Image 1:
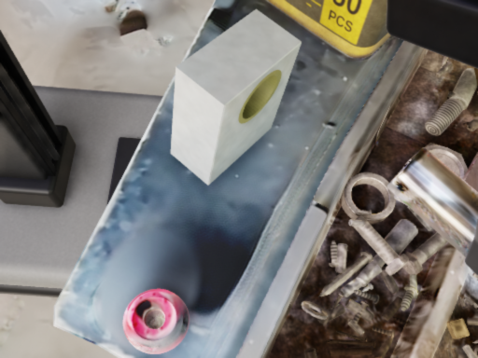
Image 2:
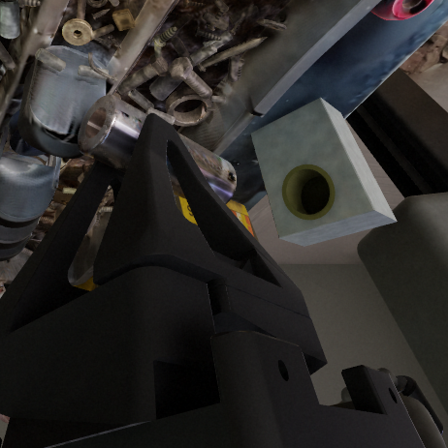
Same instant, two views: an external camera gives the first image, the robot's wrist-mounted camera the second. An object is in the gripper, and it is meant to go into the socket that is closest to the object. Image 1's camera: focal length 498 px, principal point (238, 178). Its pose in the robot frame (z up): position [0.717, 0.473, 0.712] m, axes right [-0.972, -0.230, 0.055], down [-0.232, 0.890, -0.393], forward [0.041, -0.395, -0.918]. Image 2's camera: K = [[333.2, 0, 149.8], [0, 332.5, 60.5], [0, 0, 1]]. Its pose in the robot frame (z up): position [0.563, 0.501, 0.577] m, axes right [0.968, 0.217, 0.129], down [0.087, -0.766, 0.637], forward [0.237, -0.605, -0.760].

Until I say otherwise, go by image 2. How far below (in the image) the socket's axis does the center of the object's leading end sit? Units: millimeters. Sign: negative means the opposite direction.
17.1
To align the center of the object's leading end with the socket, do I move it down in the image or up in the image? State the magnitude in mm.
Up, 17.1 mm
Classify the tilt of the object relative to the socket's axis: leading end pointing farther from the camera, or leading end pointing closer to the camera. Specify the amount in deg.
0°
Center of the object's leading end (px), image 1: (404, 166)
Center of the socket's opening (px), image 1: (260, 97)
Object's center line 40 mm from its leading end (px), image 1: (468, 220)
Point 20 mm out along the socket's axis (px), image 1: (287, 118)
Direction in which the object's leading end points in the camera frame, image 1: [-0.72, -0.67, 0.20]
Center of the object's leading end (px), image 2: (216, 183)
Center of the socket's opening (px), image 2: (306, 191)
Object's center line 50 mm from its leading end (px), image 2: (149, 151)
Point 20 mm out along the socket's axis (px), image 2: (290, 183)
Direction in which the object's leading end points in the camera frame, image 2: [0.73, 0.49, 0.48]
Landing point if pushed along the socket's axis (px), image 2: (299, 215)
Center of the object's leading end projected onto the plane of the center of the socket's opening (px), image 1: (277, 71)
